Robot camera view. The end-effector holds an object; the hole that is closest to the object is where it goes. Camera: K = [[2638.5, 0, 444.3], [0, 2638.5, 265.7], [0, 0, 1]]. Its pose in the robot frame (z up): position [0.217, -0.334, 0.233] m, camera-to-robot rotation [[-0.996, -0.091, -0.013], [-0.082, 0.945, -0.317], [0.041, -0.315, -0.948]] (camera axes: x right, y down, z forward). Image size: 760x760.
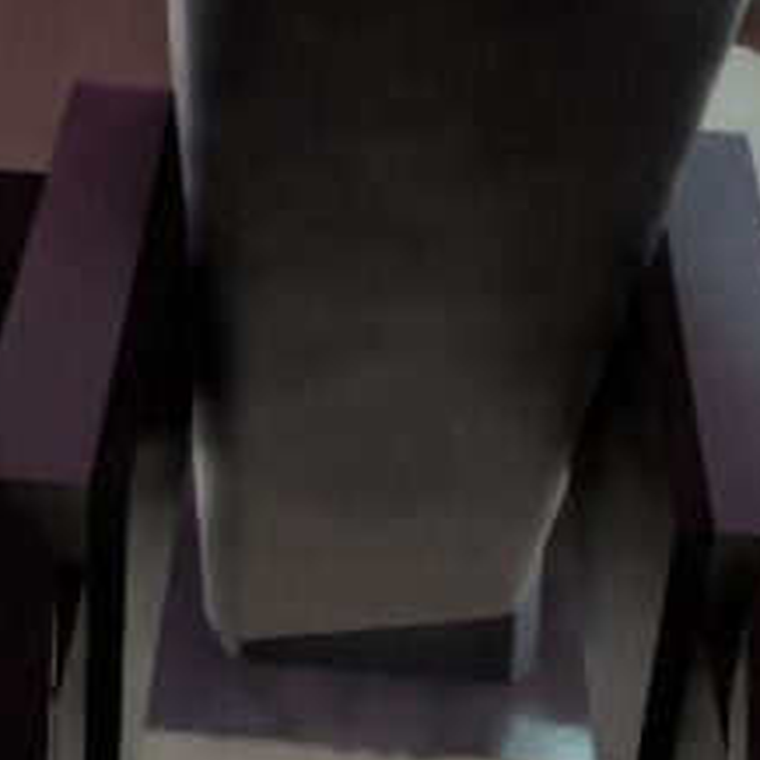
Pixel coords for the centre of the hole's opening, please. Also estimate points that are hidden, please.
(388, 516)
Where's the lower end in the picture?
(354, 476)
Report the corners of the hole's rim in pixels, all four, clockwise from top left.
(248, 352), (555, 380), (533, 687), (214, 658)
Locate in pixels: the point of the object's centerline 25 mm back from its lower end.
(371, 344)
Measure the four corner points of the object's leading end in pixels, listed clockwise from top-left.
(184, 341), (492, 317), (529, 615), (208, 644)
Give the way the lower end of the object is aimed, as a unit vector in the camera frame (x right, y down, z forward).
[-0.07, 0.38, 0.92]
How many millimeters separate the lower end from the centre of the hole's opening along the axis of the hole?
Hard to tell from nearly end-on: roughly 0 to 15 mm. A look from the side would settle it.
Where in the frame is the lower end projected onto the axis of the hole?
(391, 482)
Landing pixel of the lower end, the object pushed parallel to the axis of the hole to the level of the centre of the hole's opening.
(353, 511)
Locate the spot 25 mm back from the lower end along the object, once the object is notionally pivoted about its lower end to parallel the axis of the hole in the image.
(357, 373)
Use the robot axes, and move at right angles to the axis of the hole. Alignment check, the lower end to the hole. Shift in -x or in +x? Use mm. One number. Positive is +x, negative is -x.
-2.5
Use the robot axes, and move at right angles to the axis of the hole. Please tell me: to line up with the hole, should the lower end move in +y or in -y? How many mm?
+y, 0.2 mm
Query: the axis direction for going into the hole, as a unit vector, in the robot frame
[0.00, 0.00, -1.00]
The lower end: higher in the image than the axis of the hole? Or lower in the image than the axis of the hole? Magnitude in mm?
Higher, 0.4 mm
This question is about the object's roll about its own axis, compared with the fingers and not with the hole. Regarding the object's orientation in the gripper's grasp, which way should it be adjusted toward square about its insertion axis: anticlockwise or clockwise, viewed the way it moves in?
Clockwise
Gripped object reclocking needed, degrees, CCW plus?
-9°
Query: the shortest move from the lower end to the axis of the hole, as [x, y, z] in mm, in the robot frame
[-2.5, 0.2, 0.0]
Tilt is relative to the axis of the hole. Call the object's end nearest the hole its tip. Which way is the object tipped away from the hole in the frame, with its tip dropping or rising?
dropping
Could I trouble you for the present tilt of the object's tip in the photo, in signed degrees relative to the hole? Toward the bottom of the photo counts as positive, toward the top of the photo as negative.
+4°
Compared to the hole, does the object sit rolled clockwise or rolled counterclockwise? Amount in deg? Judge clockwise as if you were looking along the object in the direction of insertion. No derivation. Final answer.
Counterclockwise, 11°
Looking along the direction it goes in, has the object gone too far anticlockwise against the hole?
Yes
